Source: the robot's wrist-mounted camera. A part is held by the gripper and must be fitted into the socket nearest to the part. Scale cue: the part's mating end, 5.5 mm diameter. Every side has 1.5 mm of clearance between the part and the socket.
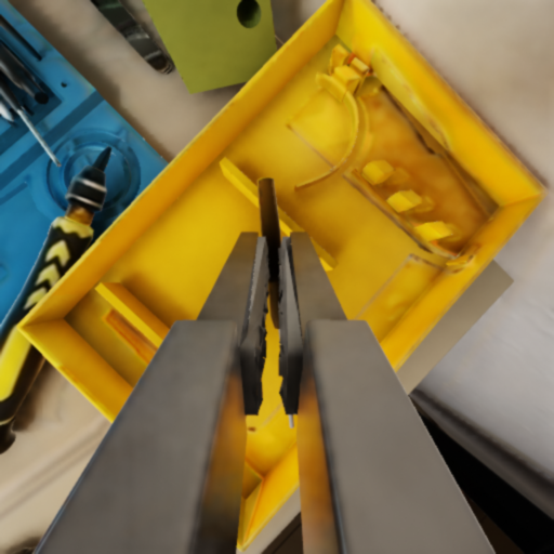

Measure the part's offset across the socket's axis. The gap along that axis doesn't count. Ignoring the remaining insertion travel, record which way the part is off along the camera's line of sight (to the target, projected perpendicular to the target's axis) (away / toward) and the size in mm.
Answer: Toward, 3.0 mm
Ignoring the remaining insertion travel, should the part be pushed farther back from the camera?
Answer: Yes.
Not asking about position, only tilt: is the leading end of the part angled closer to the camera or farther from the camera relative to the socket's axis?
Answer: Closer
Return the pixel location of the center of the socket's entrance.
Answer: [249, 13]
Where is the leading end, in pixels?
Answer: [265, 178]
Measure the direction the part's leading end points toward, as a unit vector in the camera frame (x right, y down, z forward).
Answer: [-0.10, -0.98, -0.19]
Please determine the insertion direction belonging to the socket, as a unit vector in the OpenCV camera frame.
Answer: [-0.10, -0.97, 0.24]
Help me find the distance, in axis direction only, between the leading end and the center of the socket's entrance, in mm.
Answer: 66.8 mm
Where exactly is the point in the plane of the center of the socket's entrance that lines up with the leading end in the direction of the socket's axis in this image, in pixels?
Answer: [247, 2]
